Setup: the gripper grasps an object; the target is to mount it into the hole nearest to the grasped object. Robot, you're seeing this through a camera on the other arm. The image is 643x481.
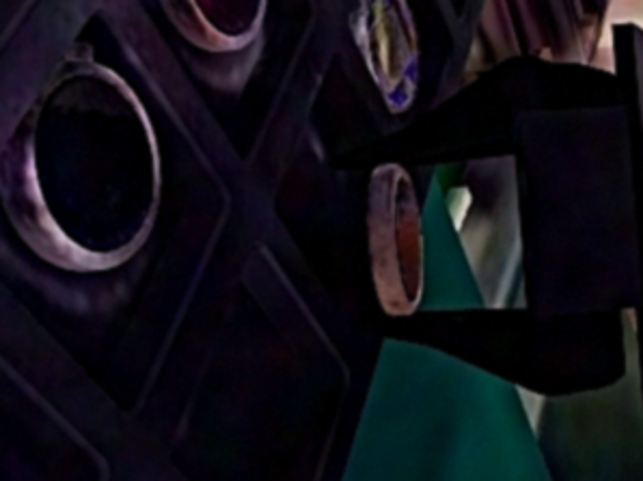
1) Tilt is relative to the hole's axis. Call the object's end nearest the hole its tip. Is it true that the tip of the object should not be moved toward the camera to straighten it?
Yes

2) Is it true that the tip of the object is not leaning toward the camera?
No

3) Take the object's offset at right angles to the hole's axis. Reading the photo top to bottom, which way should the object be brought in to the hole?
Toward the top
